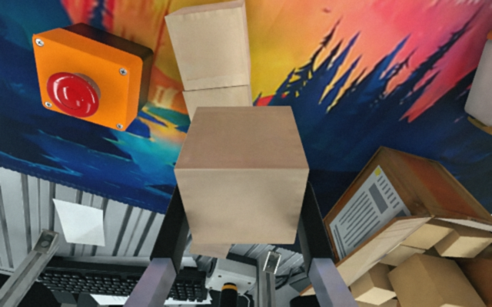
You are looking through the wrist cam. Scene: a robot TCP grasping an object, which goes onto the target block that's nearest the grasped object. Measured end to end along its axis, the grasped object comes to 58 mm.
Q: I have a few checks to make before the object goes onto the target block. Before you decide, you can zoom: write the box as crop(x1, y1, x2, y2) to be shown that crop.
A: crop(180, 20, 420, 260)
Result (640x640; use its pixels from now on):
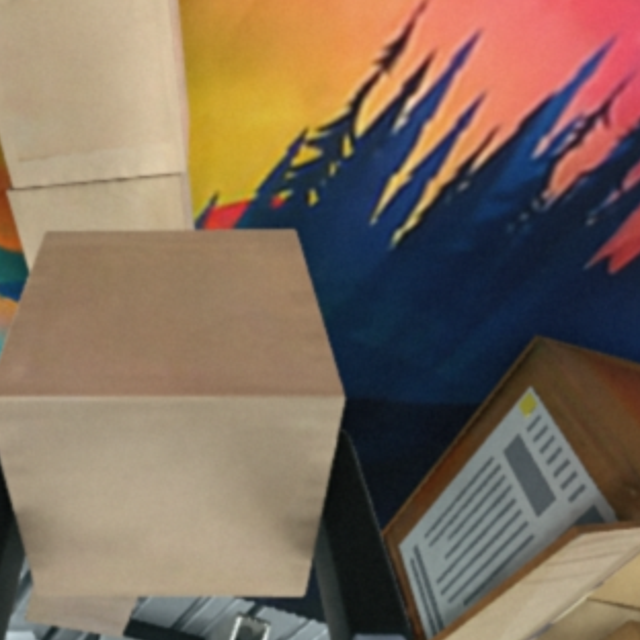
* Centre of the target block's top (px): (107,261)
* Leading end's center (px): (172,330)
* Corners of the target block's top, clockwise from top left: (4,190), (180,173), (197,322), (46,334)
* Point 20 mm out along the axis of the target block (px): (100,290)
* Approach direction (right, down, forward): [0.03, -0.60, 0.80]
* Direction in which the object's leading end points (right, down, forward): [0.01, -0.62, 0.78]
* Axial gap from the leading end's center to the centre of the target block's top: 65 mm
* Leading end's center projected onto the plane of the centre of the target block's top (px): (178,222)
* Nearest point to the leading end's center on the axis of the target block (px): (80,374)
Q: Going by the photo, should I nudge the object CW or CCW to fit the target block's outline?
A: Nudge it 6° CCW.
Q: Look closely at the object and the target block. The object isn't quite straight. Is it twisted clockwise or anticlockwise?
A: clockwise
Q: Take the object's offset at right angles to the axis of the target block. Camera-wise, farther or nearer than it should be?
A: Nearer
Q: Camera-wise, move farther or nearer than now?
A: Farther
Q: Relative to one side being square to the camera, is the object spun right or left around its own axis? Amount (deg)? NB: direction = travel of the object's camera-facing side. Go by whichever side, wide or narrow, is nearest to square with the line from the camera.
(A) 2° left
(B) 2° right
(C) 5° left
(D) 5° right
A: A
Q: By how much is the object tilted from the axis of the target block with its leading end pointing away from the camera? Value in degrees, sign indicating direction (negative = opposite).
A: -1
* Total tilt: 2°
